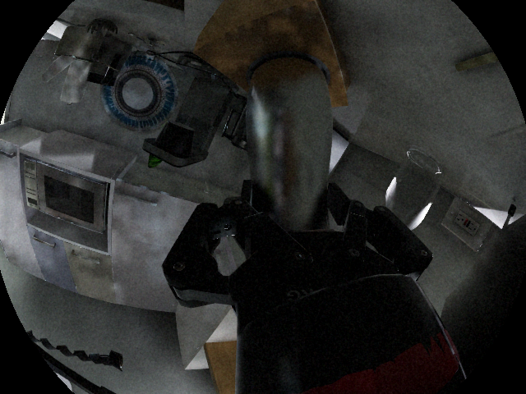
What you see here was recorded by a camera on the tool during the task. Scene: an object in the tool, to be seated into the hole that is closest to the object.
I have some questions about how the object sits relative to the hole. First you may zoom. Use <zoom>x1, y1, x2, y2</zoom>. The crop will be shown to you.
<zoom>100, 0, 380, 280</zoom>
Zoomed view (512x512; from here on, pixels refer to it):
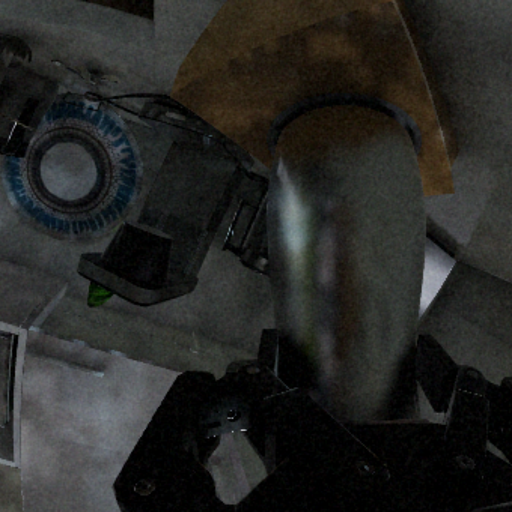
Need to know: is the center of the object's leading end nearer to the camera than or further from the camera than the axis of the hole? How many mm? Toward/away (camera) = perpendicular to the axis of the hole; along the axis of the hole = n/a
Nearer, 7 mm
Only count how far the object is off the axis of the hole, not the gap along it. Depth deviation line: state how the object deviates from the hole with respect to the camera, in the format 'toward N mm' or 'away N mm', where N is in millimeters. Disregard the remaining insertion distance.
toward 7 mm
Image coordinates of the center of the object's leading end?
(344, 146)
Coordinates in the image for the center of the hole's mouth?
(344, 145)
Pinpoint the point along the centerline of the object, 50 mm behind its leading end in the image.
(346, 218)
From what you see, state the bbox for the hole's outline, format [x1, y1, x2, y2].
[273, 98, 414, 179]
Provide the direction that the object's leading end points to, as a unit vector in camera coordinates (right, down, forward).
[0.03, -1.00, 0.02]
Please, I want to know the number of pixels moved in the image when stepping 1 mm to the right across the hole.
1.6
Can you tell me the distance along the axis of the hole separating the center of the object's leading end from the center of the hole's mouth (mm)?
6 mm
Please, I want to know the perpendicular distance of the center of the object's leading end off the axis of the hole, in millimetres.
7 mm
